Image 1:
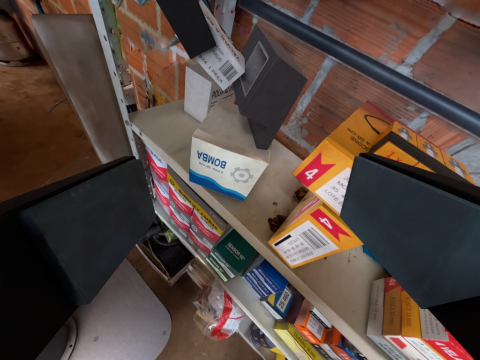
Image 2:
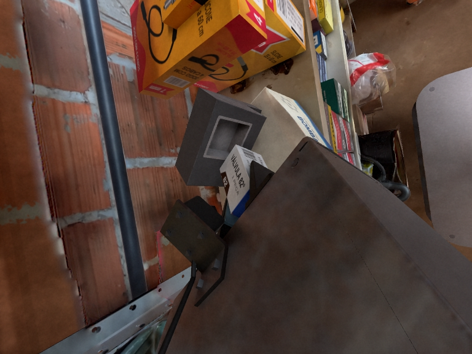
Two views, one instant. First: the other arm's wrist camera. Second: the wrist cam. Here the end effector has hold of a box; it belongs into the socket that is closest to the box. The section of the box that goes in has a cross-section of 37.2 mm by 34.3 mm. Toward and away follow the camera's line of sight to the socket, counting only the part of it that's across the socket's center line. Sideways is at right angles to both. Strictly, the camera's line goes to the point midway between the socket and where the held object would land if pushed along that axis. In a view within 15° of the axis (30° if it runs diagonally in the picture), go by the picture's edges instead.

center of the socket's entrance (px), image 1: (252, 68)
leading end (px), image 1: (234, 74)
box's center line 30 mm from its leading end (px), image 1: (216, 52)
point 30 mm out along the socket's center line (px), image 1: (229, 53)
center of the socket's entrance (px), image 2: (228, 140)
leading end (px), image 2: (240, 162)
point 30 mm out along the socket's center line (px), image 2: (243, 153)
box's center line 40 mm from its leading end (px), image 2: (248, 183)
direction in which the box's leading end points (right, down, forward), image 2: [-0.18, -0.59, 0.79]
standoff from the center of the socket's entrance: 7.9 mm
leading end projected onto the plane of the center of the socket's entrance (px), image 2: (236, 158)
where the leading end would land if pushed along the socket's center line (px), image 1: (239, 78)

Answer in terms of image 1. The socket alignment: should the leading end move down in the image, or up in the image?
up

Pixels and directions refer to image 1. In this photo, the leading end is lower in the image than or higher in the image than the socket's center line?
lower

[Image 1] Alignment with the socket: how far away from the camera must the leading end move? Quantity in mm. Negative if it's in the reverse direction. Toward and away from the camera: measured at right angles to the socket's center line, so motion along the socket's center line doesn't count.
-24.6

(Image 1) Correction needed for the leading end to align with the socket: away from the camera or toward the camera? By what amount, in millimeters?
toward, 24.6 mm

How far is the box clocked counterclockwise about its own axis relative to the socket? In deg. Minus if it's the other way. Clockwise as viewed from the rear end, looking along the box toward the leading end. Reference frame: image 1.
-6

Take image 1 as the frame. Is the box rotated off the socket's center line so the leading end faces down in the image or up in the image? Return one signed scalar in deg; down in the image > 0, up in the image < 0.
20
